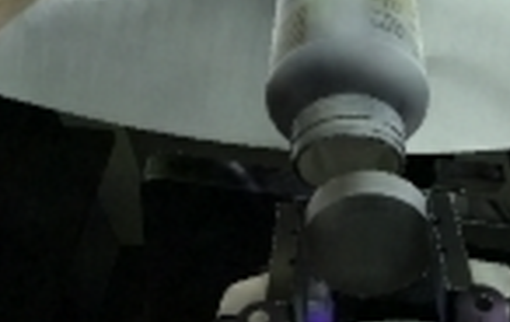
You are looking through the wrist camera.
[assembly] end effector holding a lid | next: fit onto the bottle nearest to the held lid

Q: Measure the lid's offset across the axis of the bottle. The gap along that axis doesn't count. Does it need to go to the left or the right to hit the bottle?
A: left
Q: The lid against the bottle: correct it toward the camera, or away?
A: toward the camera
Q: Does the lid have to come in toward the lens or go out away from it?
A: in
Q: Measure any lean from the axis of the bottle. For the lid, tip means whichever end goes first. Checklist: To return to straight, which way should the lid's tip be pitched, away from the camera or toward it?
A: The tip should be pitched 22° toward the camera.
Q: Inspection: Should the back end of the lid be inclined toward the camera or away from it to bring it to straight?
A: The back end should be inclined 22° away from the camera.
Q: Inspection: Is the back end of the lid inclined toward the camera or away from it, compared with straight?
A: The back end is inclined 22° toward the camera.
